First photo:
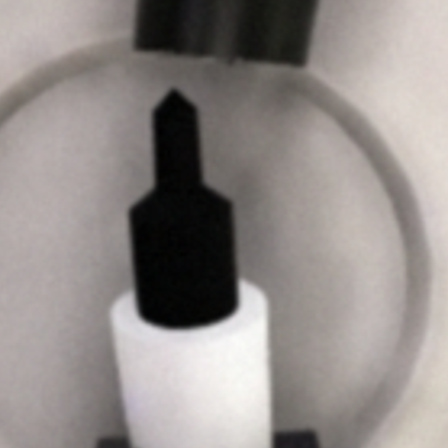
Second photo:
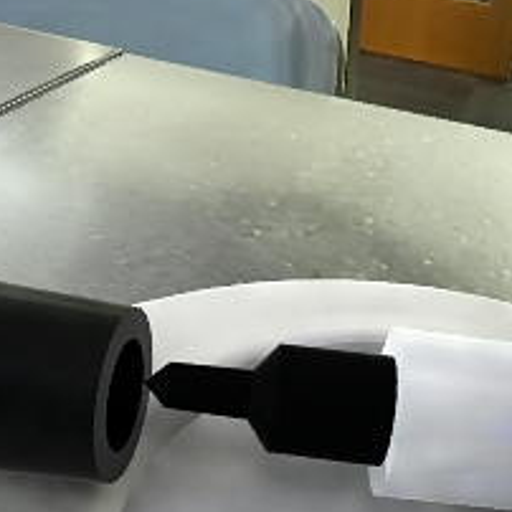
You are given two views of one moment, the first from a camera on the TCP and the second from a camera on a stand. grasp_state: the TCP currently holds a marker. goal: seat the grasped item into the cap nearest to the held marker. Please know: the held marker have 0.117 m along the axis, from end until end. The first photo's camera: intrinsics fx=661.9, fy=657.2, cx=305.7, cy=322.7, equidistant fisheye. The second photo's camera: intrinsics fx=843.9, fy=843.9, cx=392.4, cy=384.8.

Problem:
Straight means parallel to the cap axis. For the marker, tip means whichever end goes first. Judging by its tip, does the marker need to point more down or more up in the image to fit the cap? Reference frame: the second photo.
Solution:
up
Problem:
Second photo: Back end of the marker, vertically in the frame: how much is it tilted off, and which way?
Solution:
1.7°, up
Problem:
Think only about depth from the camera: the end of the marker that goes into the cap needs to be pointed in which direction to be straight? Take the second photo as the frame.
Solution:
Away from the camera
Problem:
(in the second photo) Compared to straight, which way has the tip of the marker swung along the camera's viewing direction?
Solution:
Toward the camera
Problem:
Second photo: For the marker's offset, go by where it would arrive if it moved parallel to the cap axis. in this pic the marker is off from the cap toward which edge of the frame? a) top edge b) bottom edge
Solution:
a
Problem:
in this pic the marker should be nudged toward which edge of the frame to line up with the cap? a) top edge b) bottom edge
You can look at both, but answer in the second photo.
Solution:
b
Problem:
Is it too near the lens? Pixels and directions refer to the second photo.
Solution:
Yes
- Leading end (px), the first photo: (173, 87)
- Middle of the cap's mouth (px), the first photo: (219, 57)
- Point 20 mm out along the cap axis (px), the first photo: (198, 260)
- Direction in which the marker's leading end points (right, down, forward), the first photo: [0.00, -0.89, -0.46]
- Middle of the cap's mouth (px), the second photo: (125, 395)
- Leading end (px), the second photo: (143, 381)
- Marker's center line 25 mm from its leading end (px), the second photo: (428, 416)
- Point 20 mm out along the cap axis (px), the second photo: (341, 427)
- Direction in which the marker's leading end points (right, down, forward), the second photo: [-0.97, -0.12, -0.19]
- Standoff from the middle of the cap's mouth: 3.0 mm
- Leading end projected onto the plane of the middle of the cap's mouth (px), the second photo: (108, 376)
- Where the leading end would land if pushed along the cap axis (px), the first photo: (177, 53)
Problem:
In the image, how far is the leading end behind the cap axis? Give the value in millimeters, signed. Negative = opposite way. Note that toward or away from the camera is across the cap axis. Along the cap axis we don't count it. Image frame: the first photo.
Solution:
-4.9
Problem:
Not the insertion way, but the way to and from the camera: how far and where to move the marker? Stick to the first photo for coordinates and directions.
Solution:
4.9 mm farther from the camera
